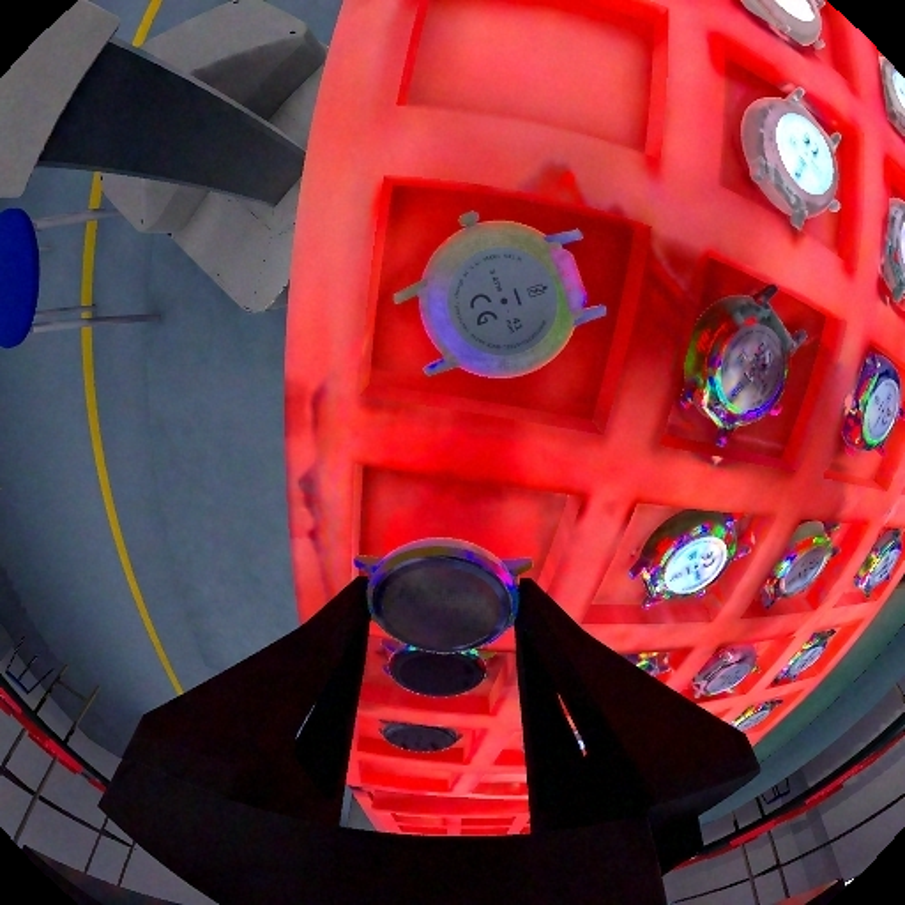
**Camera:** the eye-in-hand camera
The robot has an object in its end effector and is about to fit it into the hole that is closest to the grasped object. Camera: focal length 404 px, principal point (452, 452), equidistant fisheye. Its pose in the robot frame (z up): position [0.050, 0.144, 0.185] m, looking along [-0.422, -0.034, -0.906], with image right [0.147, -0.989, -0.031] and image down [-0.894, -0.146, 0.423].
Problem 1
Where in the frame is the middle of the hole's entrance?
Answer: (456, 556)

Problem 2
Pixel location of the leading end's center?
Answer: (443, 584)

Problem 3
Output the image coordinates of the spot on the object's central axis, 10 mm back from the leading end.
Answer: (441, 608)

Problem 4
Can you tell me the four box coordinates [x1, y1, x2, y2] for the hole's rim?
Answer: [351, 462, 584, 622]

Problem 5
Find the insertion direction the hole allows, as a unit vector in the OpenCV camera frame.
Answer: [0.03, -0.42, 0.91]

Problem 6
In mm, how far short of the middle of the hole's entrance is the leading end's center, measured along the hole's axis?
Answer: 12 mm

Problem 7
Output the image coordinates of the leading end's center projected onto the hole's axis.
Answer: (455, 582)

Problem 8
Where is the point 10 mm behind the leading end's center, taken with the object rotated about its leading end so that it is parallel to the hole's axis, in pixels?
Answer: (442, 609)

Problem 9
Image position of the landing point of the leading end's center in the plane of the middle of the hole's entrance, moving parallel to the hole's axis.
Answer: (445, 558)

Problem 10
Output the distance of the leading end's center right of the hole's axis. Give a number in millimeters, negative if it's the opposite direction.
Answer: -3

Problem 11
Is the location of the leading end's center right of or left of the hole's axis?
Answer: Left

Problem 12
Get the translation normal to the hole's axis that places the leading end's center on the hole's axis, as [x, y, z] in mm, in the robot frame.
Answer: [1.5, -3.2, 0.0]

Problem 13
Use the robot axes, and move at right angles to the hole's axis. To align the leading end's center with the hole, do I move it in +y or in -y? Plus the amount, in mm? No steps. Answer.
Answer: -y, 3 mm

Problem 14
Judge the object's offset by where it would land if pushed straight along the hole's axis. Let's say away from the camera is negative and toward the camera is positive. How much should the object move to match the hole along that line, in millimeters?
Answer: +1 mm

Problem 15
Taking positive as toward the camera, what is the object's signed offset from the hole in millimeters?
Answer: -1 mm

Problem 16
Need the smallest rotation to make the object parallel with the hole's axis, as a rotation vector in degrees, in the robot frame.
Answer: [0, -1, 0]

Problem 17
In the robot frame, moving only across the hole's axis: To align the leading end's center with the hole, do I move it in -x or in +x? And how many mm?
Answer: +x, 1 mm

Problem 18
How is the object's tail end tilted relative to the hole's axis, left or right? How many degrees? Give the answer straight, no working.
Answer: 0°
